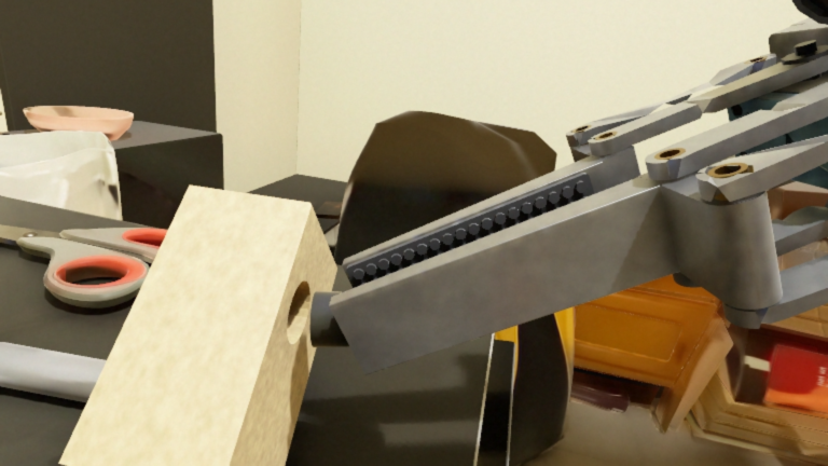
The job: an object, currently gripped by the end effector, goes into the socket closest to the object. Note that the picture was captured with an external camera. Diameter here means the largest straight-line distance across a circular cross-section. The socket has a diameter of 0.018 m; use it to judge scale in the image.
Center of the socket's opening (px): (299, 312)
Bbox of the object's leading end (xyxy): [309, 291, 320, 347]
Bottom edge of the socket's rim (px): (292, 344)
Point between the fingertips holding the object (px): (364, 308)
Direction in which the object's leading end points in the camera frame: [-1.00, -0.02, -0.03]
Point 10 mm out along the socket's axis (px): (333, 317)
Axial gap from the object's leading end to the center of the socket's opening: 5.8 mm
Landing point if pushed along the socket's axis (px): (295, 315)
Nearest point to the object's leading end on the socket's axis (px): (318, 315)
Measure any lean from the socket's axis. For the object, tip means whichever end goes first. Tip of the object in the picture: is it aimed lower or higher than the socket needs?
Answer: lower
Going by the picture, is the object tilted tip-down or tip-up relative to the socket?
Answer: tip-down
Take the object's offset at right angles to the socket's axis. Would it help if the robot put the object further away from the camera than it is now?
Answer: Yes
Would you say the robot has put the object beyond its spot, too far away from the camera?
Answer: No
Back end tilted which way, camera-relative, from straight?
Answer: Away from the camera.
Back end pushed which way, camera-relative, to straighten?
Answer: Toward the camera.
